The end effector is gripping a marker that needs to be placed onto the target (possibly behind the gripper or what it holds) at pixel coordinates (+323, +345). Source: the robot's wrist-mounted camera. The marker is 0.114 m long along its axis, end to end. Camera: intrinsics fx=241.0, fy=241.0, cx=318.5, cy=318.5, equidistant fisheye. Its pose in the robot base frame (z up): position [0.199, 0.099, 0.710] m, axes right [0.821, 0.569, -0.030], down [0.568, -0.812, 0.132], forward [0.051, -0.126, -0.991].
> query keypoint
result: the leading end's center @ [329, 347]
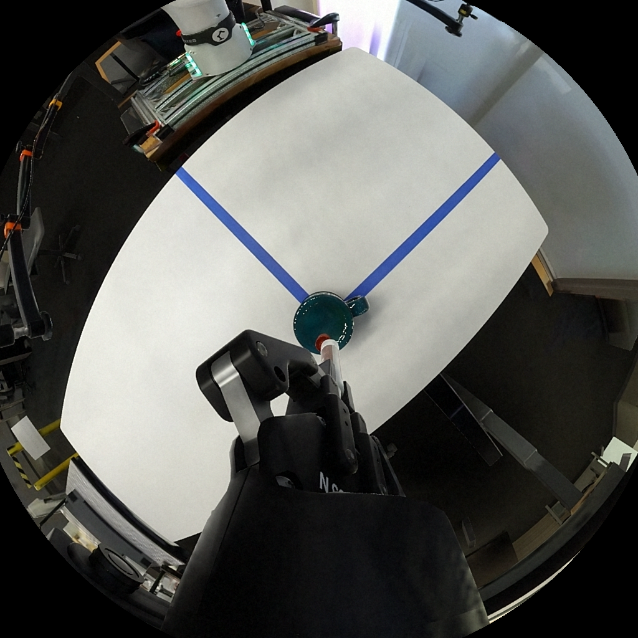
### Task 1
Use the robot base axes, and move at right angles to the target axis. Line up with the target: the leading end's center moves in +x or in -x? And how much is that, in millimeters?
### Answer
-x, 4.7 mm
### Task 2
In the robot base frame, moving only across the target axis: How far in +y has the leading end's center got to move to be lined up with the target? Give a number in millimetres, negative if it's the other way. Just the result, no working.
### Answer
-4.4
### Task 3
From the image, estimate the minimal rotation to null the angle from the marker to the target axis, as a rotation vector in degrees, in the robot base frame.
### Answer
[-4, -2, 0]
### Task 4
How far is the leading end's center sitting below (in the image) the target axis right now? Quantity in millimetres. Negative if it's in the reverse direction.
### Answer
-0.9
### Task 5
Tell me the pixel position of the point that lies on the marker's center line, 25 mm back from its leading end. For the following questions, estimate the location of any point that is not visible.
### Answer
[330, 356]
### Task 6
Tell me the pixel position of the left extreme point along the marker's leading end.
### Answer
[321, 347]
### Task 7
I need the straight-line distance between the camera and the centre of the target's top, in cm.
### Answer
25.6 cm
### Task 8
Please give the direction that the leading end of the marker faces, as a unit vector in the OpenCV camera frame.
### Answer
[0.03, -0.21, 0.98]
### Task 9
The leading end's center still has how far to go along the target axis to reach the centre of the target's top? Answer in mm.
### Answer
Can't tell exactly from nearly end-on: probably 0 to 18 mm. A side view would settle it.
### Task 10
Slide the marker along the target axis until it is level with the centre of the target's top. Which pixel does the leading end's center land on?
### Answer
[329, 344]
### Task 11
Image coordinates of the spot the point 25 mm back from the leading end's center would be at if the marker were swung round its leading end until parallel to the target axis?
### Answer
[330, 354]
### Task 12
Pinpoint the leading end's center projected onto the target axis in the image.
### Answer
[323, 348]
